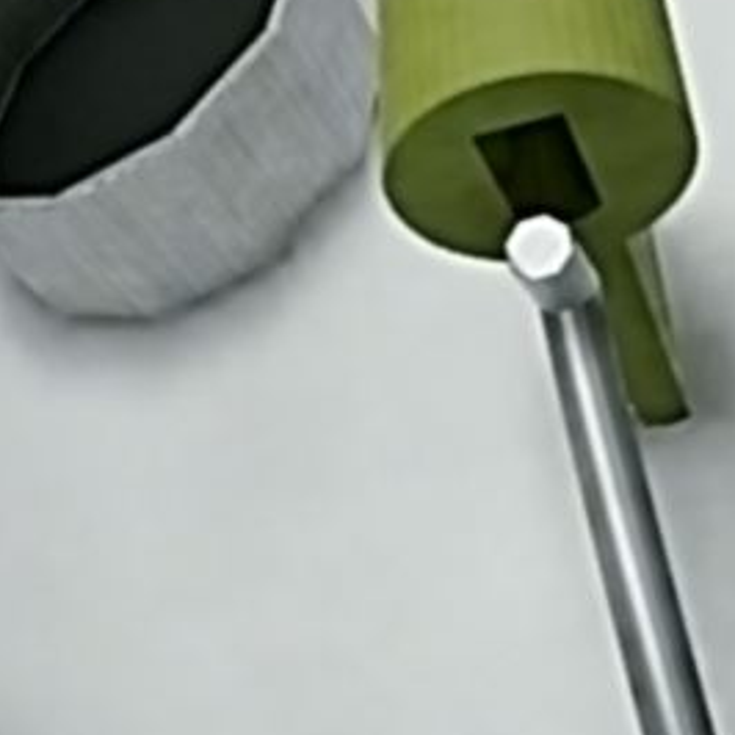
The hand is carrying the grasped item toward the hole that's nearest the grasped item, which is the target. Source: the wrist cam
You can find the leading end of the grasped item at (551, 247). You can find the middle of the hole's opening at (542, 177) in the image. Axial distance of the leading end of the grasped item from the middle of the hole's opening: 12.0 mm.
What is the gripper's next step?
Tilt the grasped item's back end 4 deg left and 9 deg toward the camera, pivoting on its leading end. Shift the grasped item 2.9 mm away from the camera. Then guide it straight in.
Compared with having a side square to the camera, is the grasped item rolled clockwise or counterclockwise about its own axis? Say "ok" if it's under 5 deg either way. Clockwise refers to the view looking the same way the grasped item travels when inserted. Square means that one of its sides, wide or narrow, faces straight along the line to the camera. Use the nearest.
Counterclockwise
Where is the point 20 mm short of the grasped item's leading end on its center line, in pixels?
(590, 415)
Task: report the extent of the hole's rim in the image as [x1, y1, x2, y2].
[474, 113, 600, 227]
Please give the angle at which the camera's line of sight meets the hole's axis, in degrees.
54 deg
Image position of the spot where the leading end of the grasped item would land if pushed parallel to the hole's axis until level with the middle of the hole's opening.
(539, 162)
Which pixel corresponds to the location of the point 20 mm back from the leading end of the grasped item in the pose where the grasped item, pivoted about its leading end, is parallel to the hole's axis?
(574, 408)
